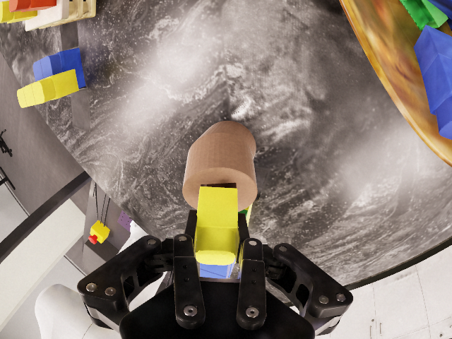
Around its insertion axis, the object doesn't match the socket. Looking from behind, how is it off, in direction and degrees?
Clockwise by 7.8°

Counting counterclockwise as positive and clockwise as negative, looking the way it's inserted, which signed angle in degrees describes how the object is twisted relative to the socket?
-7.8°

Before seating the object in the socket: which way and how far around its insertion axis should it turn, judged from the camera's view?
counterclockwise 7.8°

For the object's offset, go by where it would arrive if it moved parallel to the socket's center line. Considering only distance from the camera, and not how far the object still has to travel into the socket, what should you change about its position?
Move it farther from the camera

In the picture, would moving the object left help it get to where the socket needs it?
No

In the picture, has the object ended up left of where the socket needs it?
Yes
